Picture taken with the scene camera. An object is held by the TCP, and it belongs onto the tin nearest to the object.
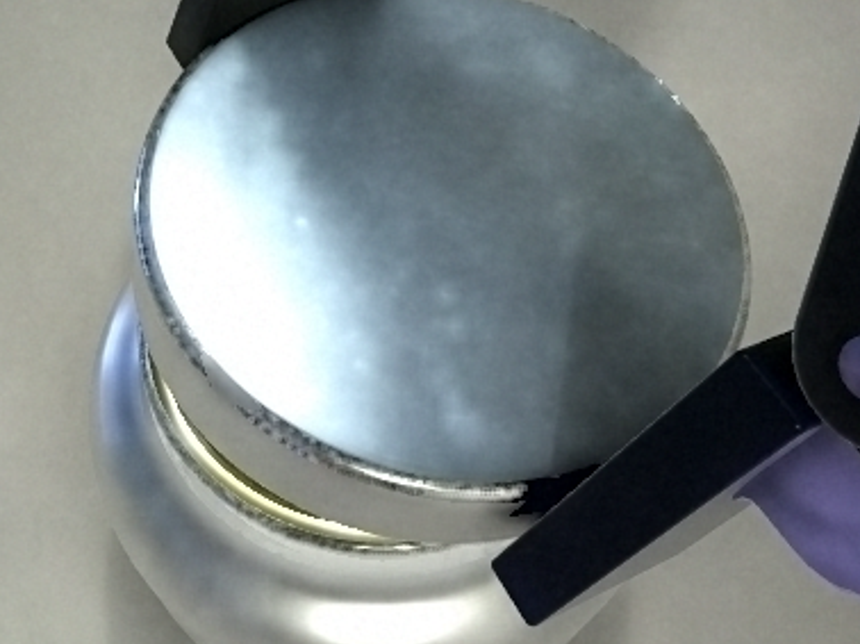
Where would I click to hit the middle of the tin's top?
(373, 314)
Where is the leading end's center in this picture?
(416, 268)
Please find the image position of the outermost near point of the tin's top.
(355, 554)
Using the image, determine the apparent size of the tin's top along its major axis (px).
487
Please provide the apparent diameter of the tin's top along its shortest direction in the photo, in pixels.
430
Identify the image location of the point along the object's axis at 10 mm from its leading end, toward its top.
(436, 219)
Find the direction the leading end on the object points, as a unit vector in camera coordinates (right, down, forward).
[-0.05, 0.50, 0.87]
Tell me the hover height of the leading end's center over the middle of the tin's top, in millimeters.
12.8
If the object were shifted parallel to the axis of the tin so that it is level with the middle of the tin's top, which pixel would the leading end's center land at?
(411, 317)
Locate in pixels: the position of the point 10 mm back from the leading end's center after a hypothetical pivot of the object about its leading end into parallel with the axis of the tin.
(420, 223)
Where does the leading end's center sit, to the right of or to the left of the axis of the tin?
right
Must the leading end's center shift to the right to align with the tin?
no
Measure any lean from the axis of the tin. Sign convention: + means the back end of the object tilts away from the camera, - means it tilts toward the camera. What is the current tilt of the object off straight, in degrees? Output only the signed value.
+4.2
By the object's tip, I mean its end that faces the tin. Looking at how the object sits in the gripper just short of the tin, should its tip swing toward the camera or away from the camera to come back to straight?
Its tip should swing 4.2° away from the camera.
